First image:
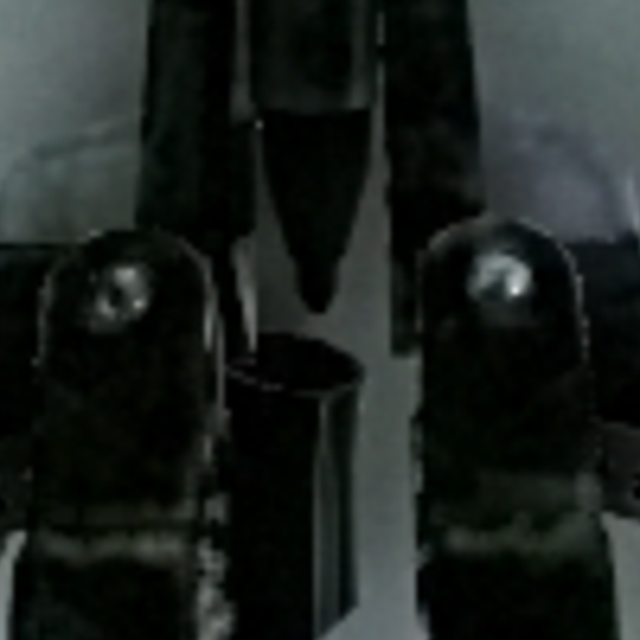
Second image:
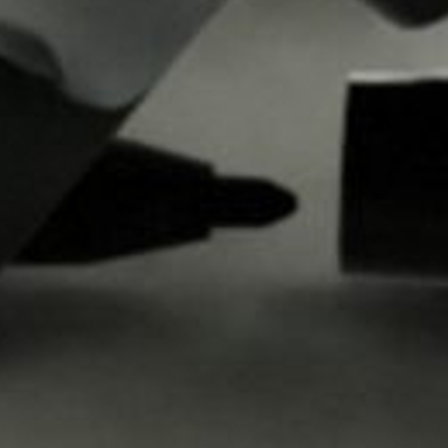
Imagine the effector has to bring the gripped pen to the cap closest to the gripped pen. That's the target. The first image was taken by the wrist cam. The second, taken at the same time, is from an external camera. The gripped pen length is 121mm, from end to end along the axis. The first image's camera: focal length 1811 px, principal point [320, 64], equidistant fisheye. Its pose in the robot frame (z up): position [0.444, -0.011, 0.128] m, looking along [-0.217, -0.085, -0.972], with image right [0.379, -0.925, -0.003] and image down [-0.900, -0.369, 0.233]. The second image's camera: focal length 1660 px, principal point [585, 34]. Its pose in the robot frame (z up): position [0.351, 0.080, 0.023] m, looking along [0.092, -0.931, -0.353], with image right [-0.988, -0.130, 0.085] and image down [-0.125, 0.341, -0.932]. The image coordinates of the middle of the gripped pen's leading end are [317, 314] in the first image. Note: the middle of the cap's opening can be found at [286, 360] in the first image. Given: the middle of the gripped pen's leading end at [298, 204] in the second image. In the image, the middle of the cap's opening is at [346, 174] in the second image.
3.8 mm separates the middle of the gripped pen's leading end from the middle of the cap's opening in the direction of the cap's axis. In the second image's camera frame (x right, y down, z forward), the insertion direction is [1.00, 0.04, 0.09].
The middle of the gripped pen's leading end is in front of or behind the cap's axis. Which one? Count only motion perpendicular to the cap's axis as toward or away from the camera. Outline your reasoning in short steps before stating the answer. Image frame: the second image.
The second image: leading end at [298, 204], cap at [346, 174]
The first image: leading end at [317, 314], cap at [286, 360]
Let g be the gap along the axis, d the offset away from the second image's camera, and s the offset downward in the second image
s ≈ 2.4 mm
In the second image it looks 3.6 mm out along the axis: 1.0 g - 0.05 d = 3.6
In the first image it looks 2.1 mm across the axis (right is positive): 0.87 d - 0.49 s = 2.1
Solving: g = 3.8 mm, d = 3.8 mm
Answer: behind
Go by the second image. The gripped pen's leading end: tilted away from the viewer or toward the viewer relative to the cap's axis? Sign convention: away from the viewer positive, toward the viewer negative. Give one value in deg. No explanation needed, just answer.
13
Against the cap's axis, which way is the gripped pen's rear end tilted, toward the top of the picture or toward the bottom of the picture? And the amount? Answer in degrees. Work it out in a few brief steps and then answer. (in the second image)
Leading end at [298, 204]
10 mm back along its center line: [168, 199]
If it were straight, that would be at [169, 200]
The difference has a component of 1.2 px toward the top of the picture
At about 12.99 px/mm, that's 1.2 / 12.99 = 0.1 mm
Its rear end leans asin(0.1 / 10) = 1° that way, so its leading end points toward the bottom of the picture
Answer: 1° up
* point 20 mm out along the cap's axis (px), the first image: [325, 164]
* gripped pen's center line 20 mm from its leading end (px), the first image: [315, 122]
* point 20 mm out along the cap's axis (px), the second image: [79, 166]
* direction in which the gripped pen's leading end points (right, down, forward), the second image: [0.95, 0.07, 0.31]
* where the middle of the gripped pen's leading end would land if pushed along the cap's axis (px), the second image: [347, 205]
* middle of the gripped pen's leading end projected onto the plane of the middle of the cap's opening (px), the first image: [310, 350]
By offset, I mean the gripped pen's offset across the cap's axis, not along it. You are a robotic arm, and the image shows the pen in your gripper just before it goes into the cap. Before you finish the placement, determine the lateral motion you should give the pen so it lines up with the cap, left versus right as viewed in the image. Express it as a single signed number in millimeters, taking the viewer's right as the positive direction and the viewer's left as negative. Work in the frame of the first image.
-2.1 mm
